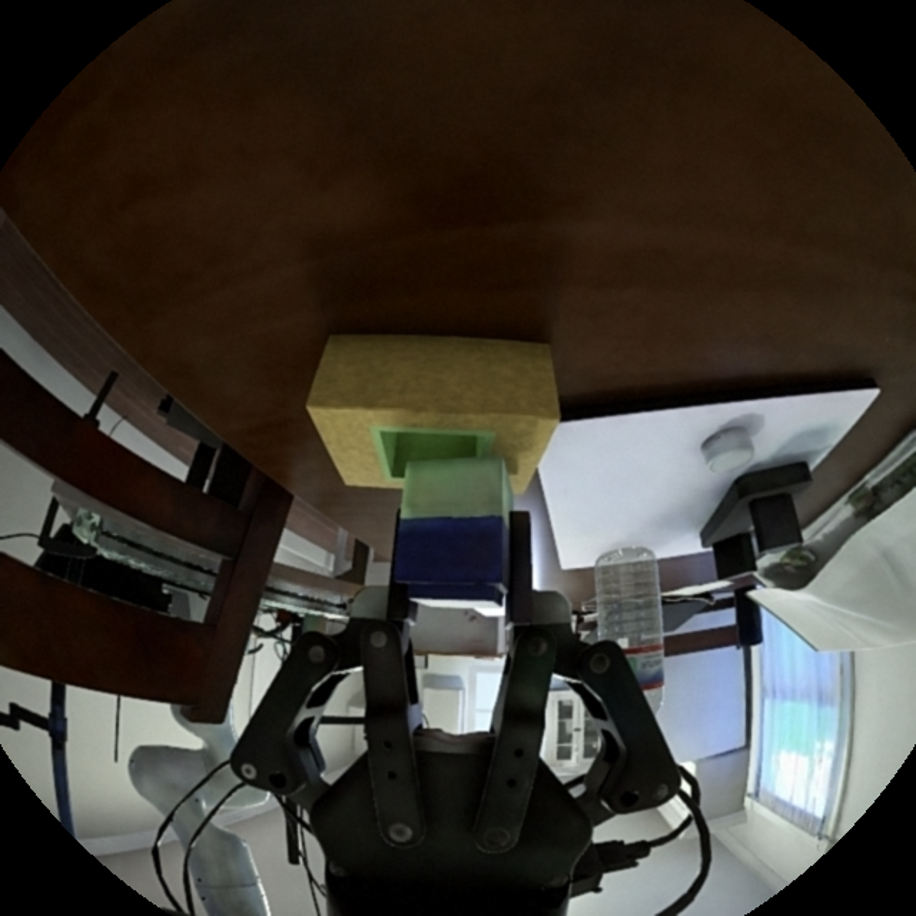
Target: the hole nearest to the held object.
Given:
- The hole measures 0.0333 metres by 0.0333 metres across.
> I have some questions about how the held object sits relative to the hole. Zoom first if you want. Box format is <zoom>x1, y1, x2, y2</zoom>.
<zoom>310, 400, 570, 660</zoom>
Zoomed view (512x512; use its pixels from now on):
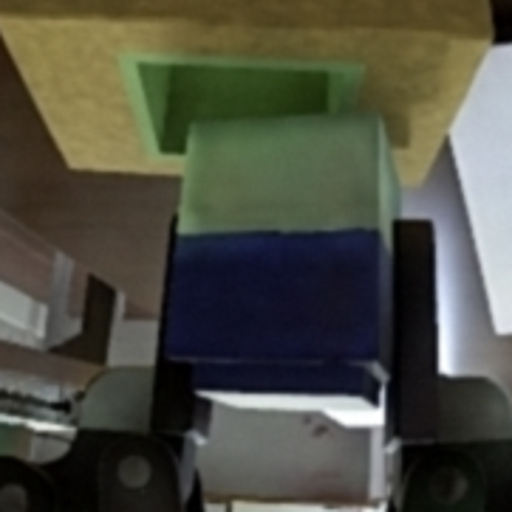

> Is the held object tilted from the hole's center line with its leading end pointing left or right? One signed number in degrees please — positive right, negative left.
1

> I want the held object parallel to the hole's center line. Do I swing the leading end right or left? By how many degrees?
1° left

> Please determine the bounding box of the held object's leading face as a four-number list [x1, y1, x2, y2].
[188, 108, 400, 192]

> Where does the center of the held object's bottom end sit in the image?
(303, 156)

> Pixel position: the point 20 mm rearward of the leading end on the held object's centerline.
(297, 263)

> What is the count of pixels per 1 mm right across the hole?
5.6

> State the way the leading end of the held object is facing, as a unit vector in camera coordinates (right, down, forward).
[0.05, -0.89, 0.46]

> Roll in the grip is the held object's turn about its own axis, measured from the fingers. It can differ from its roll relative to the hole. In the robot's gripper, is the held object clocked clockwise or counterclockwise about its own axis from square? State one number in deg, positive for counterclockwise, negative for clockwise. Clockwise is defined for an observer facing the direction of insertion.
12

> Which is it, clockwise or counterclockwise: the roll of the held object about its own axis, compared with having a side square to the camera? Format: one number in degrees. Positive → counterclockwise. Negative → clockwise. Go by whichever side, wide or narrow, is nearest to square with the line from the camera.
14

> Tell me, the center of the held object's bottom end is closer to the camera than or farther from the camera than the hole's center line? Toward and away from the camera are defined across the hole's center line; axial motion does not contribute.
Farther

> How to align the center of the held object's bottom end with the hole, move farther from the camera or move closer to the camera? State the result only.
Closer

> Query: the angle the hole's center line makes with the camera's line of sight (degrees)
62

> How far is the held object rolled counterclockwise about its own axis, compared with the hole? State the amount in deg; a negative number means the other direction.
16

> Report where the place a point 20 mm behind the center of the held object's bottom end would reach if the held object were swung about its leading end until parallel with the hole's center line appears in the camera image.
(299, 262)

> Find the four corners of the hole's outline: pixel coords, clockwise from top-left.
(135, 62), (345, 72), (327, 161), (159, 153)
